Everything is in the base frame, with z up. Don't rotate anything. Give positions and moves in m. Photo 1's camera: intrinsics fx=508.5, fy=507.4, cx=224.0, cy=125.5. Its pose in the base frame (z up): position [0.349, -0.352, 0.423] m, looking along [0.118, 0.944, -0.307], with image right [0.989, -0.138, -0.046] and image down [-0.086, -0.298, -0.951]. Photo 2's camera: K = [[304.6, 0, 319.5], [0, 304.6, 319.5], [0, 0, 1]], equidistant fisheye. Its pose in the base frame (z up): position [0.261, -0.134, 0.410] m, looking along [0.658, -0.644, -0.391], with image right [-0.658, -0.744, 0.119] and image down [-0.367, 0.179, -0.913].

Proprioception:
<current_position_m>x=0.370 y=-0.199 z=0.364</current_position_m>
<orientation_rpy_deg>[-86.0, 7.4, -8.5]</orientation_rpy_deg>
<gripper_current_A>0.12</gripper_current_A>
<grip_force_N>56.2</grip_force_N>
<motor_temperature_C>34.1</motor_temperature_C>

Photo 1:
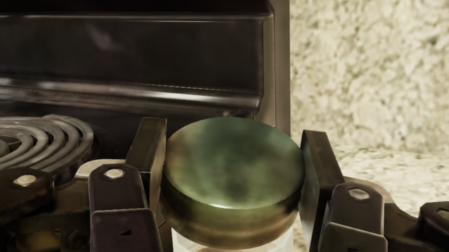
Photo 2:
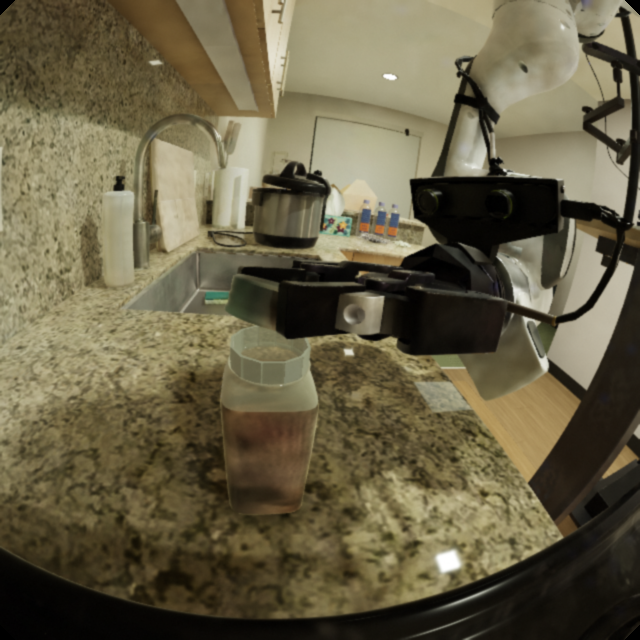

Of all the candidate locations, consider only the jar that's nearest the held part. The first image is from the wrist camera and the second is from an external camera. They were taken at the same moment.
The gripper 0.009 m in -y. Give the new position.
x=0.370 y=-0.208 z=0.364

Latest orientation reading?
[-86.0, 7.4, -8.5]
